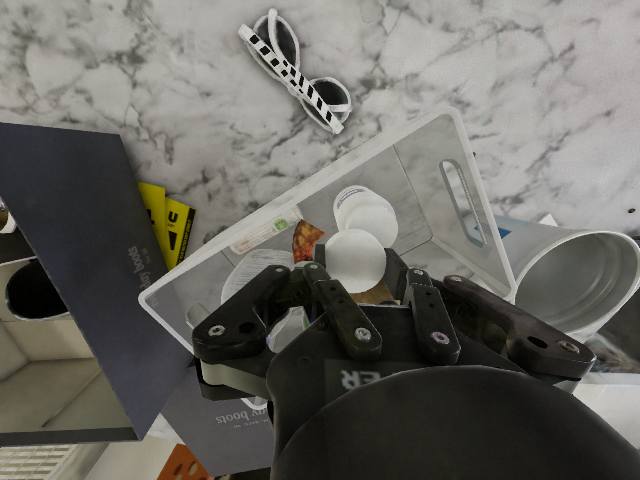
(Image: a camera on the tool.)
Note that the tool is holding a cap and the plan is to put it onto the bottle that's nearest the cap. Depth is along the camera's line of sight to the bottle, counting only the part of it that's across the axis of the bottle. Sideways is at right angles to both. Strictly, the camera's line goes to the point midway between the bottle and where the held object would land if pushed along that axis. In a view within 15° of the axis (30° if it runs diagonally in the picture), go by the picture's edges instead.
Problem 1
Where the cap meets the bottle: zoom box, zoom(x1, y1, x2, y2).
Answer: zoom(260, 160, 420, 320)
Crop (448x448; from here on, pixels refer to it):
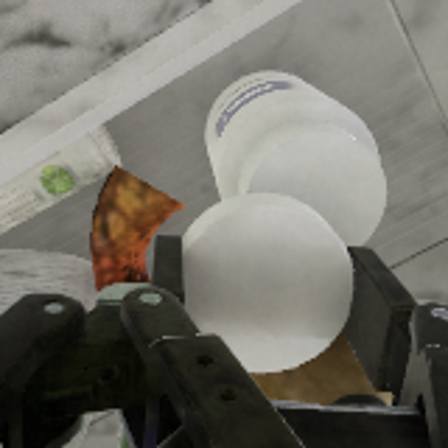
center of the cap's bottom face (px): [257, 274]
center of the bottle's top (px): [316, 201]
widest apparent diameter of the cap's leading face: 171 px
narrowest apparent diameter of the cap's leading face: 157 px
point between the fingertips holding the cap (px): [256, 271]
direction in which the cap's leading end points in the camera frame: [-0.01, -0.28, 0.96]
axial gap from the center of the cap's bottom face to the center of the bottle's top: 14.3 mm
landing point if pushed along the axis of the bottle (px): [250, 254]

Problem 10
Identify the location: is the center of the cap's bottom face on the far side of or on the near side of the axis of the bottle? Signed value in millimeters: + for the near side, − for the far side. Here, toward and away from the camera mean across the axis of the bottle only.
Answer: -5.7

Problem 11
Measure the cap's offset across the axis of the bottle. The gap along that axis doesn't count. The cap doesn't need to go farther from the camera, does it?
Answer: No, it doesn't.

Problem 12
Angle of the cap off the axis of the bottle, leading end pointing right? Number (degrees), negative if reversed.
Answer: -2

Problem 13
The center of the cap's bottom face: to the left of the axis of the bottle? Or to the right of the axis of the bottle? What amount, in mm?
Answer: left, 24.0 mm

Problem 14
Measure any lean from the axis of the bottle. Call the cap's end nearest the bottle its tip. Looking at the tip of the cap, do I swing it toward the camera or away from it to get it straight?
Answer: Toward

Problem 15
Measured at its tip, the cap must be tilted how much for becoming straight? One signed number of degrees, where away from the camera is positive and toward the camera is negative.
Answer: -4°
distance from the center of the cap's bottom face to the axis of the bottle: 24.7 mm
